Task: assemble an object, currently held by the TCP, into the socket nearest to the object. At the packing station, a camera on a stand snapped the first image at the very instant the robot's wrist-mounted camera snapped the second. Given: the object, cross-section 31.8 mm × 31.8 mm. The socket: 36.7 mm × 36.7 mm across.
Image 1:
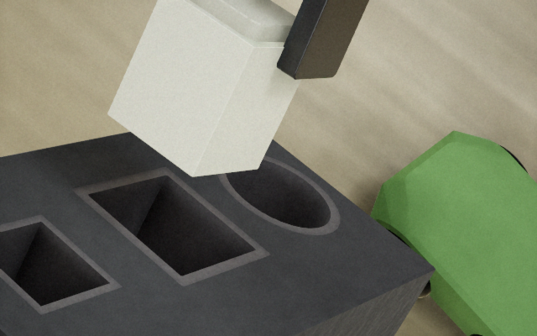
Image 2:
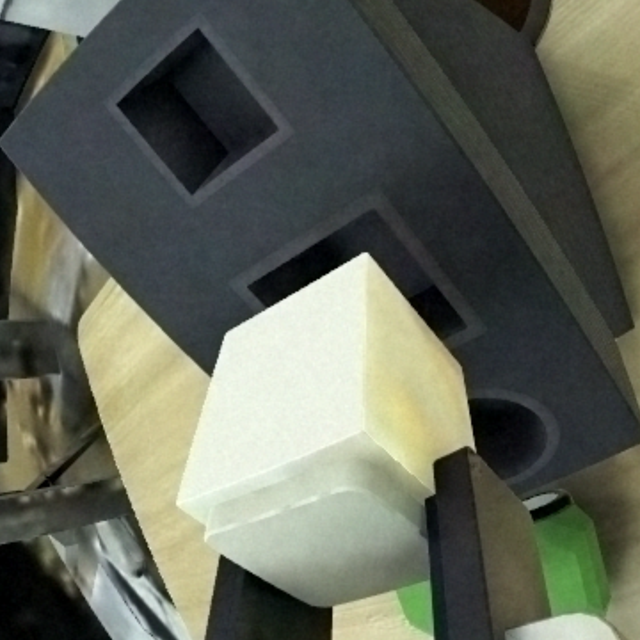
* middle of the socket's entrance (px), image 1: (173, 222)
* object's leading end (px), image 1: (183, 142)
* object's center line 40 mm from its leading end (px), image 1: (244, 11)
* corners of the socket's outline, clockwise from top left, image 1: (87, 194), (166, 174), (256, 249), (181, 276)
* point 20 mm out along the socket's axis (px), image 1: (203, 165)
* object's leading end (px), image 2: (345, 351)
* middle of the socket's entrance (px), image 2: (356, 307)
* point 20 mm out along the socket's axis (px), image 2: (344, 366)
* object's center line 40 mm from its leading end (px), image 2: (335, 540)
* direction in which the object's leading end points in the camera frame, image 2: [0.00, -0.47, 0.88]
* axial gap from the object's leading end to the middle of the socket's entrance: 25 mm
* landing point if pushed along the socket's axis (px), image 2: (360, 278)
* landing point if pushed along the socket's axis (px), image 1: (147, 214)
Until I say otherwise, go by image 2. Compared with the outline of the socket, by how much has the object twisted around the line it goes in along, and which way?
Clockwise, 2°.
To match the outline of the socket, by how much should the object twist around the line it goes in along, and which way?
Anticlockwise, 2°.
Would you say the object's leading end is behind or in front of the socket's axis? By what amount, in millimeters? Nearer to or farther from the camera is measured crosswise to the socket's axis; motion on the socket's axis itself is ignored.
in front, 8 mm
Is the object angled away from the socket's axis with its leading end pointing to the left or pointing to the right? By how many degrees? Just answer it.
left, 6°
